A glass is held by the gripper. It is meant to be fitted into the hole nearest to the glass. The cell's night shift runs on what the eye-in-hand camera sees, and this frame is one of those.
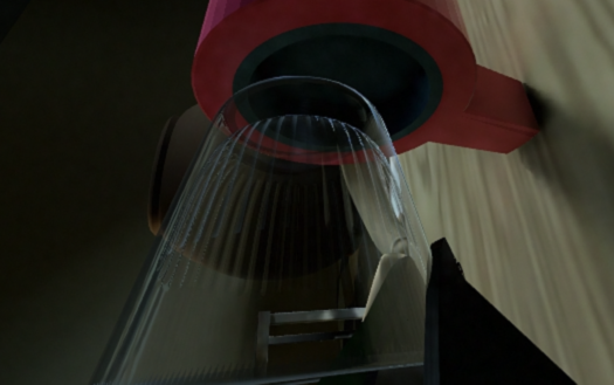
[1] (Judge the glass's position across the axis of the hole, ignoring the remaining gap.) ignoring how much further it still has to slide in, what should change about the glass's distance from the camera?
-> make it closer
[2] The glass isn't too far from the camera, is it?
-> Yes, it is.
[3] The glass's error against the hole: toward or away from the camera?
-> Away
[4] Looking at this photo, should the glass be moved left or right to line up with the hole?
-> It should be moved right.
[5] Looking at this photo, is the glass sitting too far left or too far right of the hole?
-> It's sitting too far left.
